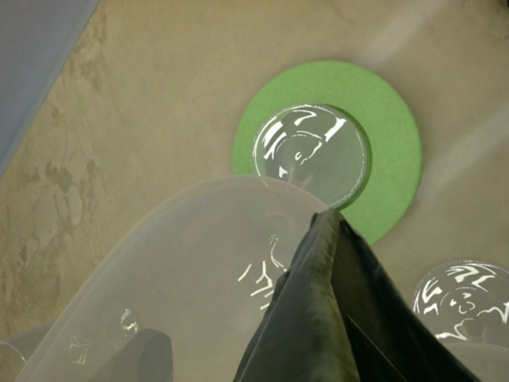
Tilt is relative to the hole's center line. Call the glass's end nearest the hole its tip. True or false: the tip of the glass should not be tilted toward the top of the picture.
True
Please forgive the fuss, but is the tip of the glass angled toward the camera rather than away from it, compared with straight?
No
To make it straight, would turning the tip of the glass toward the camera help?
Yes
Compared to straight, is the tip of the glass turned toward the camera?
No
